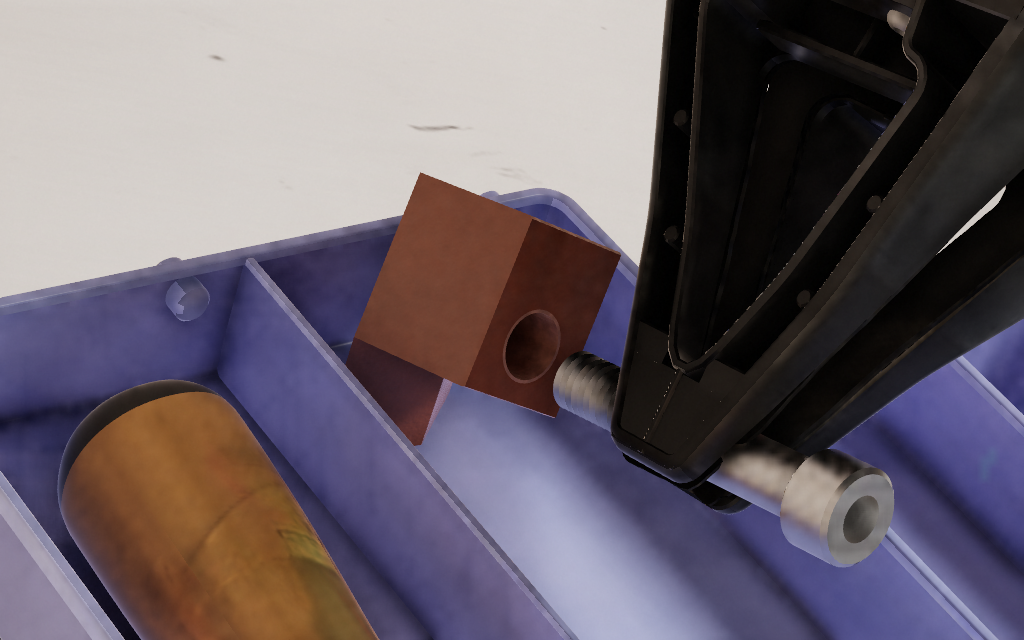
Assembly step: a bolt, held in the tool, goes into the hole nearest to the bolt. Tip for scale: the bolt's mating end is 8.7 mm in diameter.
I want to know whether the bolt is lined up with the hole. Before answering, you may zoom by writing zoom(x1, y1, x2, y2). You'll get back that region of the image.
zoom(470, 280, 660, 470)
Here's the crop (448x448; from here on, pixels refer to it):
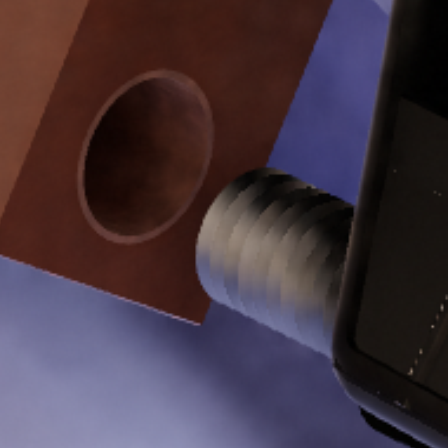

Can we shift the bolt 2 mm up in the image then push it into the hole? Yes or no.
Yes. It's already straight, so go ahead.
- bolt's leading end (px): x=243, y=232
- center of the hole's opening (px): x=145, y=157
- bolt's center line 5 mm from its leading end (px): x=298, y=260
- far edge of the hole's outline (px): x=198, y=179
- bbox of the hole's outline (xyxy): [83, 77, 207, 236]
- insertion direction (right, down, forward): [-0.66, -0.28, 0.70]
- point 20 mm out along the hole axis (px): x=371, y=255
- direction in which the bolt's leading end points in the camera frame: [-0.65, -0.31, 0.69]
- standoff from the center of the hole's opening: 10 mm
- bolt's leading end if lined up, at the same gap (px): x=259, y=206
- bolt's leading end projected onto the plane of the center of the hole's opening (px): x=130, y=183
